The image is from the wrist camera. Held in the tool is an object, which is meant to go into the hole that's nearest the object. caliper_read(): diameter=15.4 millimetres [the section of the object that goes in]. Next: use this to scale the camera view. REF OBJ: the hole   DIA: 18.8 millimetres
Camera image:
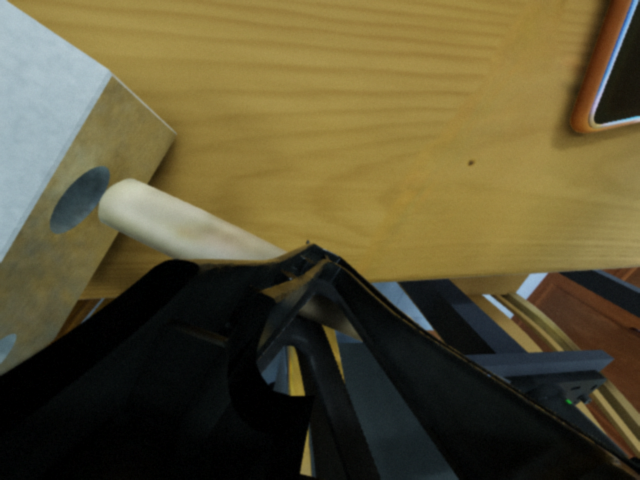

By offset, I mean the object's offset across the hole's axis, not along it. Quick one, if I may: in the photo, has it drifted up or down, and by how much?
Up, 3.4 mm

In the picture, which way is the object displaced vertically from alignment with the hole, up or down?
Up

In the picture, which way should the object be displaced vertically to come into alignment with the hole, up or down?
Down

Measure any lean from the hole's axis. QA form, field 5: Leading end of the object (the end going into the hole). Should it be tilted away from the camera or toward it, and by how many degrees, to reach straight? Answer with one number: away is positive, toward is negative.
-12°

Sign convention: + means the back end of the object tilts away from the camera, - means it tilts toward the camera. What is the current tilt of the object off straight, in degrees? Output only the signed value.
-12

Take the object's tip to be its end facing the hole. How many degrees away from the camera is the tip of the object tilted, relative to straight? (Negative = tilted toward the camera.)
12°

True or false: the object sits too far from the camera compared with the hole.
True
